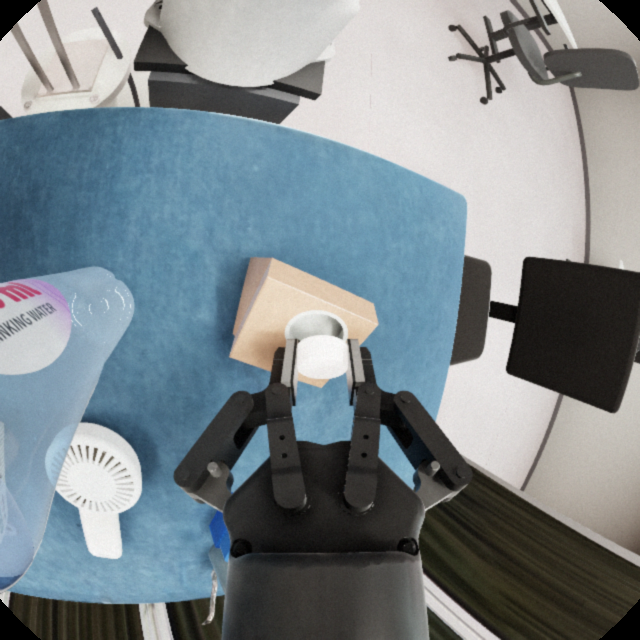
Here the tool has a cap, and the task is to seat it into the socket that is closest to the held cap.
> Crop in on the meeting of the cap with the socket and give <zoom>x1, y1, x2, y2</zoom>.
<zoom>230, 260, 370, 400</zoom>
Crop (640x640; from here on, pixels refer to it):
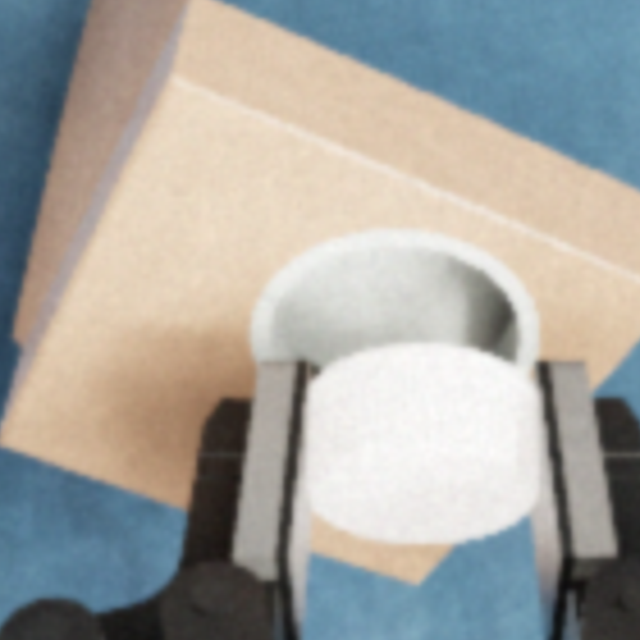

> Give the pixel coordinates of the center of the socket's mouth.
(395, 342)

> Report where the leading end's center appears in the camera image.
(422, 403)

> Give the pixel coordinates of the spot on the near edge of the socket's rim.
(393, 245)

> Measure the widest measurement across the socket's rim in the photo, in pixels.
249

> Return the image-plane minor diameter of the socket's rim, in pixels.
181

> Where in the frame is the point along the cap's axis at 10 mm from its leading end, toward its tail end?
(421, 468)

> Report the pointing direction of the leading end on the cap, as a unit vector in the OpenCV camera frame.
[0.01, -0.82, 0.57]

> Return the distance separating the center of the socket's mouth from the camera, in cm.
19.8 cm

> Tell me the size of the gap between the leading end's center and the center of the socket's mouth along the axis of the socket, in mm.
16

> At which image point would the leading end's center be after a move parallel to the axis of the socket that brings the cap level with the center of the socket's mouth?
(420, 325)

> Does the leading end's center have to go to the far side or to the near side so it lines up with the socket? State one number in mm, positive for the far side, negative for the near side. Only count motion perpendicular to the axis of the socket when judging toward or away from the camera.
+3

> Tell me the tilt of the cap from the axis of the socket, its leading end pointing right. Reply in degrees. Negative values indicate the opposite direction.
+1

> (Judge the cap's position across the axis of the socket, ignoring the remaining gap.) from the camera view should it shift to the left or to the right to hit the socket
to the left

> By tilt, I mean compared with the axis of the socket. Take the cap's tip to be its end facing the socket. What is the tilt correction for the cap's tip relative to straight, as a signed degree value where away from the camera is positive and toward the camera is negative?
+15°
